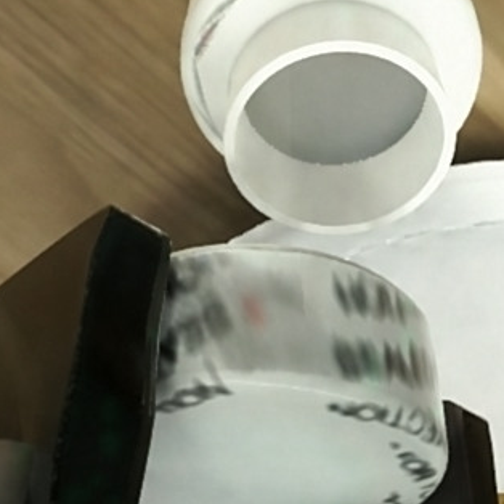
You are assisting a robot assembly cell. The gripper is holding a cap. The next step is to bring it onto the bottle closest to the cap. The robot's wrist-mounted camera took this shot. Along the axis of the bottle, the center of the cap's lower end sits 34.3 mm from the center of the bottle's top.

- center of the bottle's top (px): (339, 144)
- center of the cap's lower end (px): (252, 347)
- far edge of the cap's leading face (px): (261, 430)
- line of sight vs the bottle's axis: 33.9 degrees
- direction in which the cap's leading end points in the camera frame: [0.01, -0.70, 0.72]
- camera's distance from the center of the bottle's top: 13.3 cm
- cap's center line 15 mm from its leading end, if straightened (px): (249, 455)
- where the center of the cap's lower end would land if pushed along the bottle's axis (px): (257, 166)

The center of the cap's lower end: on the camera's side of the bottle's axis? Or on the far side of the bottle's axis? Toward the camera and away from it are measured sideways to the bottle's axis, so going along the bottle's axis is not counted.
far side

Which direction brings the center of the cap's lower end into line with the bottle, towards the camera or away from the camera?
towards

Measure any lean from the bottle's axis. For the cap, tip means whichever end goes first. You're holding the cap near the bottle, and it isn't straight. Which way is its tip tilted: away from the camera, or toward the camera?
toward

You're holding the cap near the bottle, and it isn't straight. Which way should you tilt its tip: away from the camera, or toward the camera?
away
